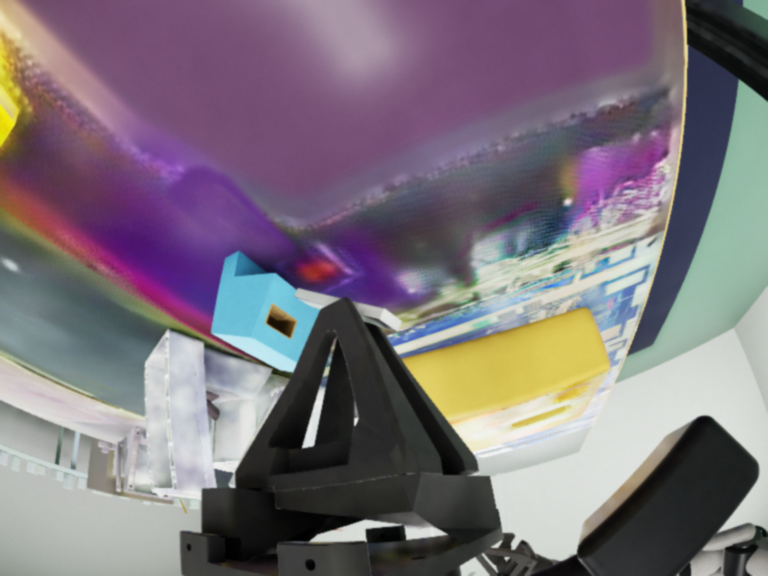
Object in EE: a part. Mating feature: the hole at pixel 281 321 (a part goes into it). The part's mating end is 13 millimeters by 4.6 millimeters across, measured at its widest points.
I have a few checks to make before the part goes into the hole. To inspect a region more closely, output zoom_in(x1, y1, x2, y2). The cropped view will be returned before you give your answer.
zoom_in(230, 220, 400, 390)
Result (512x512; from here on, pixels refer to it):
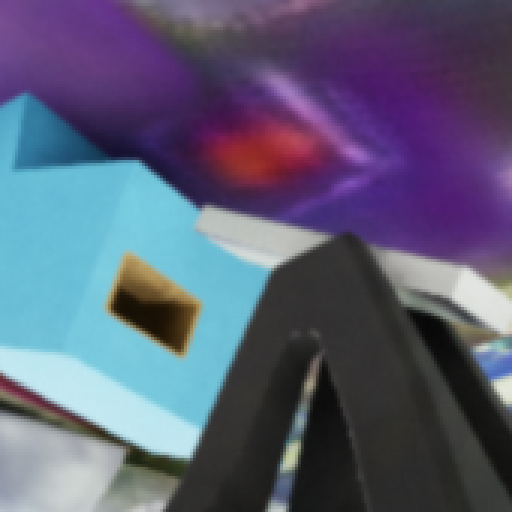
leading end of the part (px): [227, 234]
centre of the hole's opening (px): [155, 306]
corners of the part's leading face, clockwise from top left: [205, 203], [259, 238], [247, 262], [193, 229]
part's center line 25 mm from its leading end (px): [328, 261]
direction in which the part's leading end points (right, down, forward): [-0.75, -0.14, 0.65]
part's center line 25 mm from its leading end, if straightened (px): [351, 231]
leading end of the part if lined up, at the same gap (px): [213, 309]
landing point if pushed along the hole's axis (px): [169, 235]

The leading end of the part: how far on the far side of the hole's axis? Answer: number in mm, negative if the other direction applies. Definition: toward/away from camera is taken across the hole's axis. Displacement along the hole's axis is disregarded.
3.1

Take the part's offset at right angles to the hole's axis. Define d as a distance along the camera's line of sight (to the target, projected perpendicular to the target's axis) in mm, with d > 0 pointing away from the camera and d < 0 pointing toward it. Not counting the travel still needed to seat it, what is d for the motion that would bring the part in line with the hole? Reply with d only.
-3.1

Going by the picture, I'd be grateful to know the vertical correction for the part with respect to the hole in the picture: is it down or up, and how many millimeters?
Down, 12.2 mm

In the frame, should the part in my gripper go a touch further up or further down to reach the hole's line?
down

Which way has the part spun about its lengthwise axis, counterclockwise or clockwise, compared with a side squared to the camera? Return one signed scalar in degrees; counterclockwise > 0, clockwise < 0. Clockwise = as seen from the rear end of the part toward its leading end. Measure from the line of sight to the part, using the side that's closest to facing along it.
-13

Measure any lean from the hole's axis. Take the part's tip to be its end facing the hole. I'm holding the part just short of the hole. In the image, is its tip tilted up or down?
Up

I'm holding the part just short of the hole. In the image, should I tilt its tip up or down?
Down

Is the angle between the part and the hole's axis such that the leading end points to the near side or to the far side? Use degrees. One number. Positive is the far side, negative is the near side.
10
